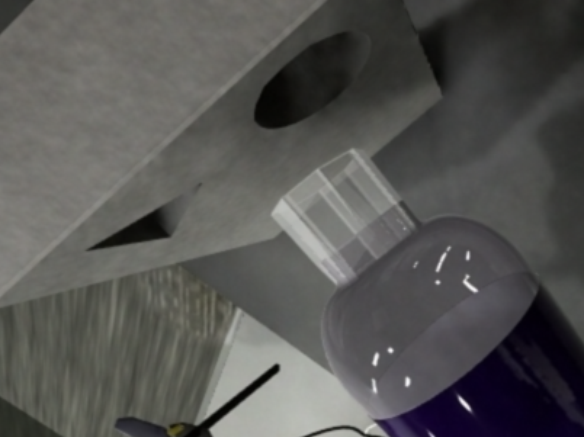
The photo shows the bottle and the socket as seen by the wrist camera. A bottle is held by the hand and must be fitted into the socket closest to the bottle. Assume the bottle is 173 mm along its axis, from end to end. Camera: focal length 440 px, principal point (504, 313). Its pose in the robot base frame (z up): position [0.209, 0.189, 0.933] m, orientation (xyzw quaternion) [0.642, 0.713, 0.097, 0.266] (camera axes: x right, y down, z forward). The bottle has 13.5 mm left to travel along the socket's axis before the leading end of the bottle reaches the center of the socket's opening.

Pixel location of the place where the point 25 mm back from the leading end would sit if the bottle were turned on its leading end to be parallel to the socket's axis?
(402, 281)
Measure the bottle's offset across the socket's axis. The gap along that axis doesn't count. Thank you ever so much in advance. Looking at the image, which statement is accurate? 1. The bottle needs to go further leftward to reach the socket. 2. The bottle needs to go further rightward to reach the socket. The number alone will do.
2
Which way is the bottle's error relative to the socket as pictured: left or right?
Left
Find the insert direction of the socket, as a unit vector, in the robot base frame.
[-0.76, -0.65, 0.00]
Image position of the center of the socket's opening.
(314, 83)
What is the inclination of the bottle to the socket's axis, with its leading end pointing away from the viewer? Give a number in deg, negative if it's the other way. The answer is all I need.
-3
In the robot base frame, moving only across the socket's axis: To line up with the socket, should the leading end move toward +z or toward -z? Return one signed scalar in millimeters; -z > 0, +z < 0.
5
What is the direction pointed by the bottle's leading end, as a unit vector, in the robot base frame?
[-0.78, -0.62, 0.04]
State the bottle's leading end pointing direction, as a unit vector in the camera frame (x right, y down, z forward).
[-0.58, -0.75, -0.30]
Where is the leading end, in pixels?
(318, 181)
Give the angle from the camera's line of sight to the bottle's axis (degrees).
81 deg
